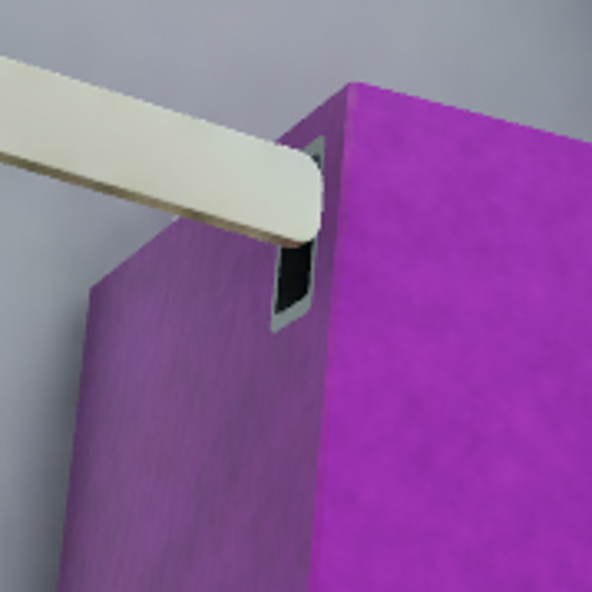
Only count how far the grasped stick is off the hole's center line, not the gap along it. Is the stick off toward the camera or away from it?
toward
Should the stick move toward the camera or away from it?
away
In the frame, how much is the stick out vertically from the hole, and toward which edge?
2.2 mm, toward the top edge
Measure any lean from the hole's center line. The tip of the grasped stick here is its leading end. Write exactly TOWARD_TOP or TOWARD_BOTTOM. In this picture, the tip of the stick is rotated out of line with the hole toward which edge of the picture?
TOWARD_BOTTOM
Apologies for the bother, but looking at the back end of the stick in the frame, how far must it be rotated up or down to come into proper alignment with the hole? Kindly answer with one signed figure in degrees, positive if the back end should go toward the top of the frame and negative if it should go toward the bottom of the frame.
-3°
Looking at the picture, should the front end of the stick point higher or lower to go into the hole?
higher
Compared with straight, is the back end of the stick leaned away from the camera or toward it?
Toward the camera
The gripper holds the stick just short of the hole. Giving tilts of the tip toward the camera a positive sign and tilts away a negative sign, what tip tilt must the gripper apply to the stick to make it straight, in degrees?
+8°
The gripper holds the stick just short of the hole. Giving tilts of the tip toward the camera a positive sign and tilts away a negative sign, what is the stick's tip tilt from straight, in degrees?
-8°
